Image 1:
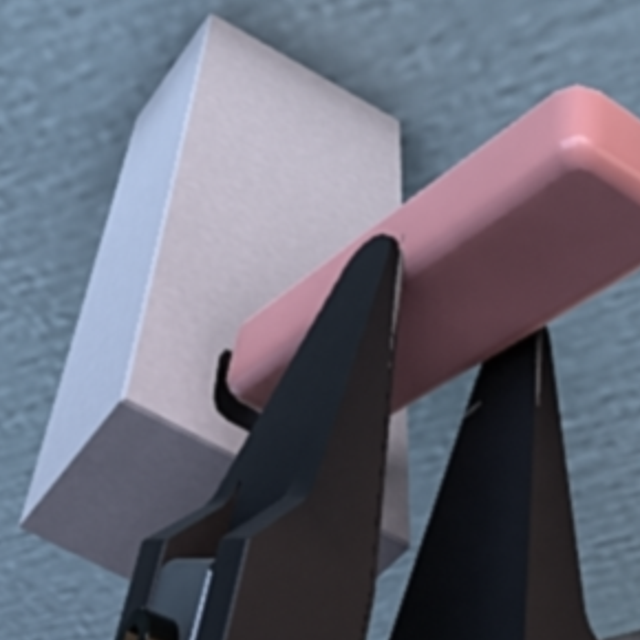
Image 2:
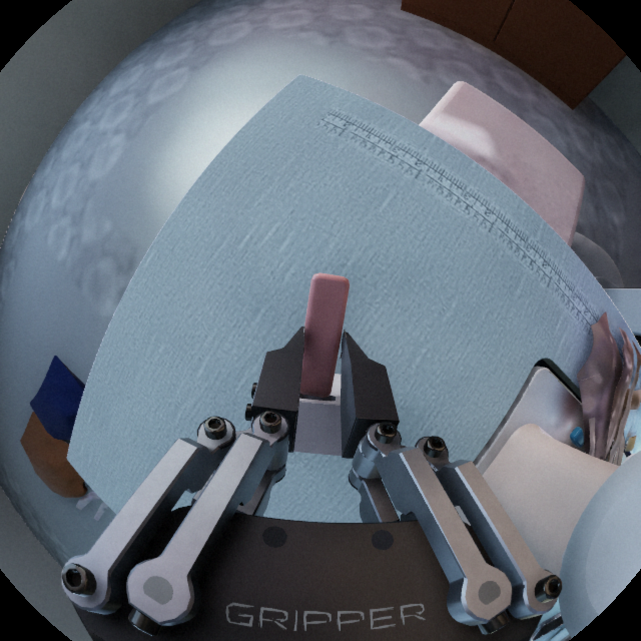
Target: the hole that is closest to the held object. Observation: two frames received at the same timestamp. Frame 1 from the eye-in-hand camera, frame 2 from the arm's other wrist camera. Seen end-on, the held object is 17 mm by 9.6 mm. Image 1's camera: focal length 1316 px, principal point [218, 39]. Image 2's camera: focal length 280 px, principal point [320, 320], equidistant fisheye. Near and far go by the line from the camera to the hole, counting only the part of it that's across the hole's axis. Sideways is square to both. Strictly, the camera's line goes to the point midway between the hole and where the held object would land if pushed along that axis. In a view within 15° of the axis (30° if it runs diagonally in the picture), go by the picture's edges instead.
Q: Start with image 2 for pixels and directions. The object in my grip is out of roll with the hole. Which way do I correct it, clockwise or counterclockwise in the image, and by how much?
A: Clockwise, by 2°.

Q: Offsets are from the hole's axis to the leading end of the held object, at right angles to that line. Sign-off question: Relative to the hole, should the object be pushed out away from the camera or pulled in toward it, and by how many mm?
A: In toward the camera, 0.8 mm

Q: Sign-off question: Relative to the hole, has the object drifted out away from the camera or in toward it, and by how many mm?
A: Out away from the camera, 0.8 mm

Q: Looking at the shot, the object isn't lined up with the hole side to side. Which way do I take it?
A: Right

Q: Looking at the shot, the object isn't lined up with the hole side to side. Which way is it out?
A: Left

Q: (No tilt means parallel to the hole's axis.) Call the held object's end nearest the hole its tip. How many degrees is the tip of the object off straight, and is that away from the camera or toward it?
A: 12°, away from the camera

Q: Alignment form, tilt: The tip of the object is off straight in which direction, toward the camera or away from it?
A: The tip is off straight by 12° away from the camera.

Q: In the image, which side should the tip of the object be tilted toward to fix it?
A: Right

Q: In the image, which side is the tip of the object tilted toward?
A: Left

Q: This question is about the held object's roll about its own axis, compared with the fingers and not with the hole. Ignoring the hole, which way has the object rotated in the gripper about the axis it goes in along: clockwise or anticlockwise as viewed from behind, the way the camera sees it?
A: clockwise
